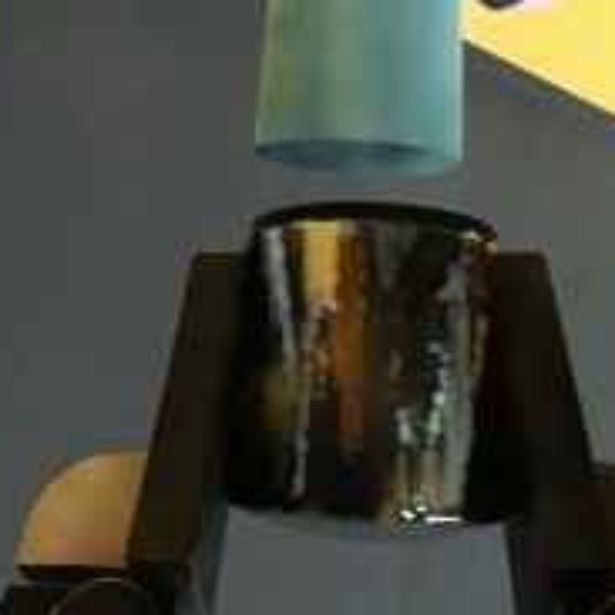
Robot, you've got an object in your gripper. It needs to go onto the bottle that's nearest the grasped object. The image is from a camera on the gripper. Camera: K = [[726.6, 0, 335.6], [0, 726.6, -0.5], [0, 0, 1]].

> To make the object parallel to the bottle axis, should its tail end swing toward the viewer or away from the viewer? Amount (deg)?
10 degrees away
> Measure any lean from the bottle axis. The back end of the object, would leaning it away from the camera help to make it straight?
Yes
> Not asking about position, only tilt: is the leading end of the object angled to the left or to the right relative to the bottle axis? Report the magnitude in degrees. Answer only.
0 degrees
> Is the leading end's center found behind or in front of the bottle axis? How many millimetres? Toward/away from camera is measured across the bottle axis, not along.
Unclear from this view: probably between 11.0 mm in front and 4.0 mm behind. I'd look again from closer, or from another side.
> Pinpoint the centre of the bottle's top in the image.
(356, 160)
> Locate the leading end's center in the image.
(372, 233)
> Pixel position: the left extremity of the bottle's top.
(252, 155)
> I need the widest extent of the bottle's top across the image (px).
209
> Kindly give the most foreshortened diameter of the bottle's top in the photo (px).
32
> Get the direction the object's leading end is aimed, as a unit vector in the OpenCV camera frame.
[0.06, -0.85, 0.52]
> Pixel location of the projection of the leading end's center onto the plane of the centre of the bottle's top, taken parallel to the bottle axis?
(374, 161)
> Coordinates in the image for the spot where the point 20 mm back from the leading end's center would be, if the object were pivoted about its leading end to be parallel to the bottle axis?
(367, 384)
